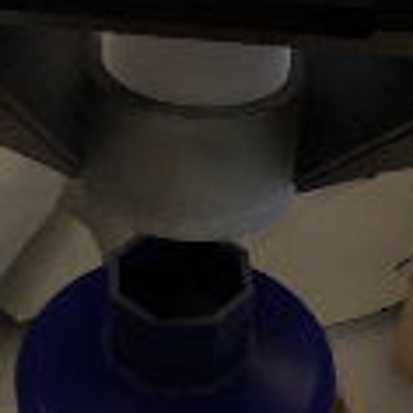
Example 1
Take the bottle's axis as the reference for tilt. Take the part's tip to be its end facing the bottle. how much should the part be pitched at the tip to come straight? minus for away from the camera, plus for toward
-4°
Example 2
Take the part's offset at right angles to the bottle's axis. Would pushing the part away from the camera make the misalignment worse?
No
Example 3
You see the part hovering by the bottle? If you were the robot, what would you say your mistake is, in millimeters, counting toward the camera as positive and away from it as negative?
+2.9 mm
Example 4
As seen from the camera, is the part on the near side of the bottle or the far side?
near
